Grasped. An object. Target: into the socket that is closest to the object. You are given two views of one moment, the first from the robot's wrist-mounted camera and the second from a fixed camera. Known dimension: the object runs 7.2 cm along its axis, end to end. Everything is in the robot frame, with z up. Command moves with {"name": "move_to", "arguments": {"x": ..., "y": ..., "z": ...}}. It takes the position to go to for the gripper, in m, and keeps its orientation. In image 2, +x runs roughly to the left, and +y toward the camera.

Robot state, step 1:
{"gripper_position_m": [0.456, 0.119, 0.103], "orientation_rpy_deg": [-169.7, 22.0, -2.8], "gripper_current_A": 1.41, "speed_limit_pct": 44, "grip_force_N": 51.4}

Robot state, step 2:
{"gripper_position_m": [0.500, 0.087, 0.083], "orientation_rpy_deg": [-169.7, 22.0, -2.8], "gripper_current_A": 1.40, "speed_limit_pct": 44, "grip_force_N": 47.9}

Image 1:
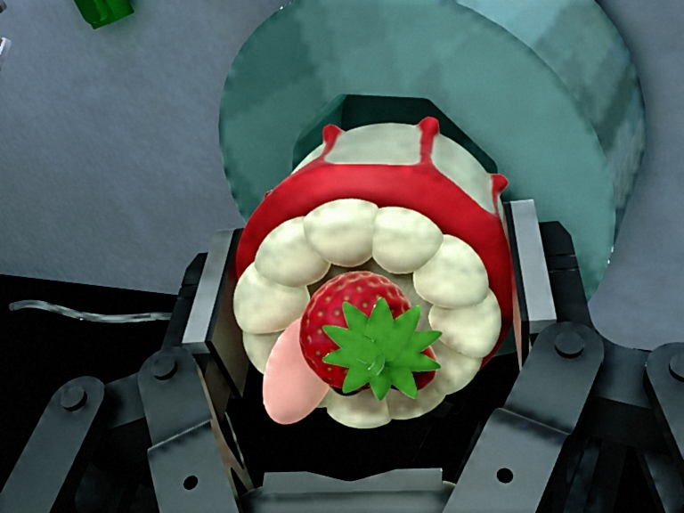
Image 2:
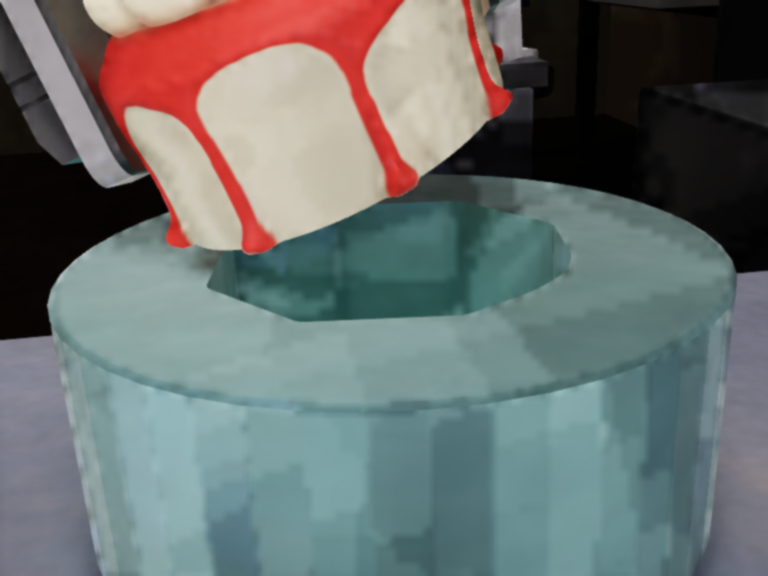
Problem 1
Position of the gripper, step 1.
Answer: [0.456, 0.119, 0.103]
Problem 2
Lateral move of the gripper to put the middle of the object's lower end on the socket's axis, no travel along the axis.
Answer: {"name": "move_to", "arguments": {"x": 0.492, "y": 0.086, "z": 0.083}}
